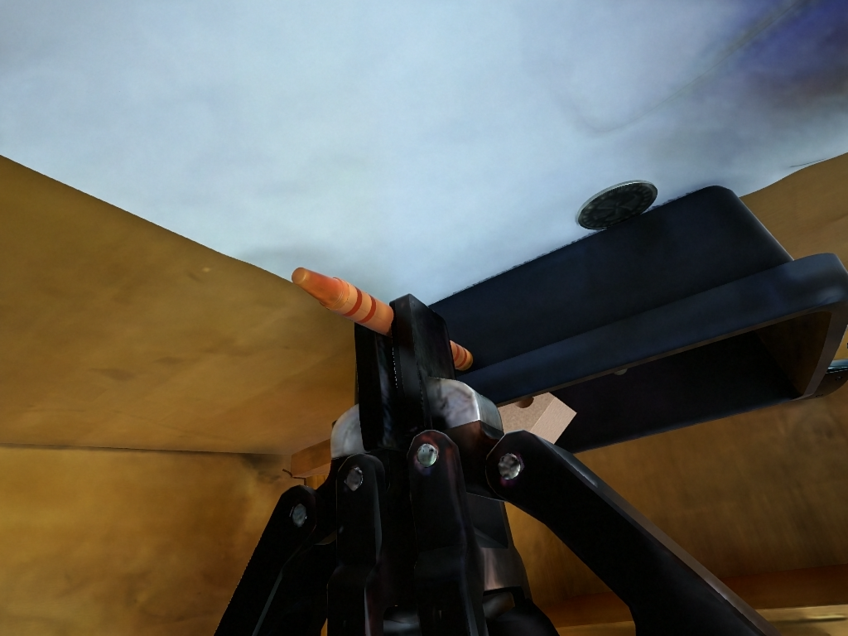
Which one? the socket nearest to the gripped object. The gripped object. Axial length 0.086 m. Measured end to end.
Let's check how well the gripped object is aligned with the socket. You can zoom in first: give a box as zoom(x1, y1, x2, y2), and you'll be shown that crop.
zoom(430, 290, 580, 440)
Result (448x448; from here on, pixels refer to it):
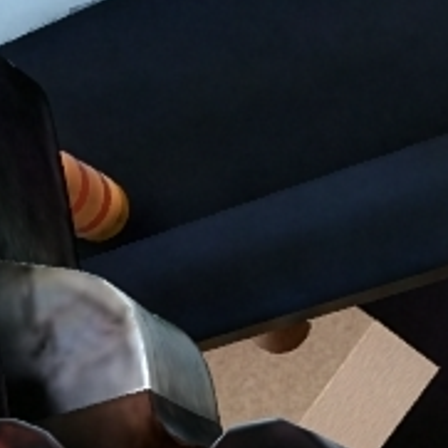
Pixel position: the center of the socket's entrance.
(278, 320)
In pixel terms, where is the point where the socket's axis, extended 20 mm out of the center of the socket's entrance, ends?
(236, 294)
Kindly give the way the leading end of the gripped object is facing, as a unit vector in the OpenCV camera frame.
[0.47, 0.28, 0.83]
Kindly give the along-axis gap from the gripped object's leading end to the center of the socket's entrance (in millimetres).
65.3 mm
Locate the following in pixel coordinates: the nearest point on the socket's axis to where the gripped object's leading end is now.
(112, 216)
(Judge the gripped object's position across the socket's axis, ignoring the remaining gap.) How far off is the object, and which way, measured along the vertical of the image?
0.9 mm toward the top
